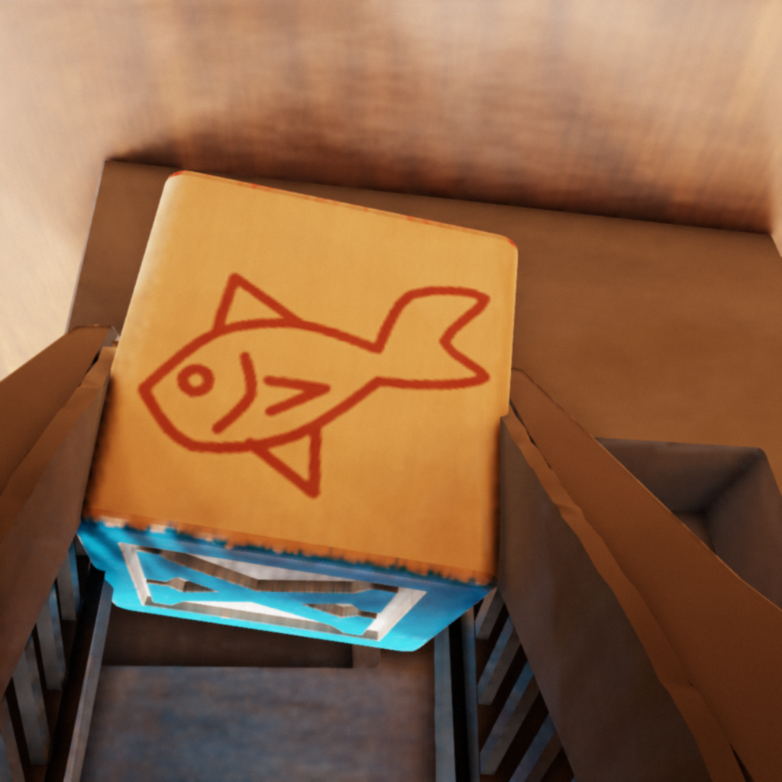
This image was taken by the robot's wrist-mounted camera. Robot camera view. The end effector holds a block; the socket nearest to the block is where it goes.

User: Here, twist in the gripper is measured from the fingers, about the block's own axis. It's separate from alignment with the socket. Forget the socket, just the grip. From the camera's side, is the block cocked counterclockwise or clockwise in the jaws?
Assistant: clockwise
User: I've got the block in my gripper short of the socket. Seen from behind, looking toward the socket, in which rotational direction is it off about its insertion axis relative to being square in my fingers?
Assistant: Clockwise
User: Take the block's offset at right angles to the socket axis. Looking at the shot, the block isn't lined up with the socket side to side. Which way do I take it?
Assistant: Left
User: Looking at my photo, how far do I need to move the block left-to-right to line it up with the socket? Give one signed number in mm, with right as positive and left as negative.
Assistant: -5 mm
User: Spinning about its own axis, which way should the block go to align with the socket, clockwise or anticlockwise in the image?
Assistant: It should go anticlockwise.
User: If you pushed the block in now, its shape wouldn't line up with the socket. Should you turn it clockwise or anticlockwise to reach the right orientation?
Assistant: Turn it anticlockwise.
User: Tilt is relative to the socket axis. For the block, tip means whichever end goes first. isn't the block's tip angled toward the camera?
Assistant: no
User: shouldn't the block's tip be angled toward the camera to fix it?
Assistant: yes
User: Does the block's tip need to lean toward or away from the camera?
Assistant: It needs to lean toward the camera.
